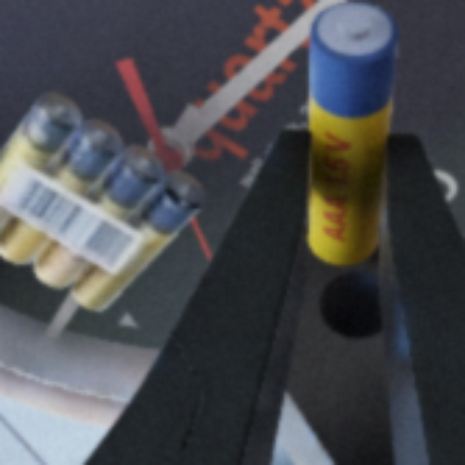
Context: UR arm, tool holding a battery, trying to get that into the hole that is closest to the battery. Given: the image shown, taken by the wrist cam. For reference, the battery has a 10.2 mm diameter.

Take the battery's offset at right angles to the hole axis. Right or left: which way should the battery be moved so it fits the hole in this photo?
right
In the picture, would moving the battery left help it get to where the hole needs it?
No
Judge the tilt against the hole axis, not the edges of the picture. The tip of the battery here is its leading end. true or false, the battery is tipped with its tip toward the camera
true
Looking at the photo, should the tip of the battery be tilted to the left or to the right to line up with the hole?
To the right.
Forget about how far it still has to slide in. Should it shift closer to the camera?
Yes
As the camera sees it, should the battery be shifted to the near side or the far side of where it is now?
the near side
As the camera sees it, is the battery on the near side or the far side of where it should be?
the far side
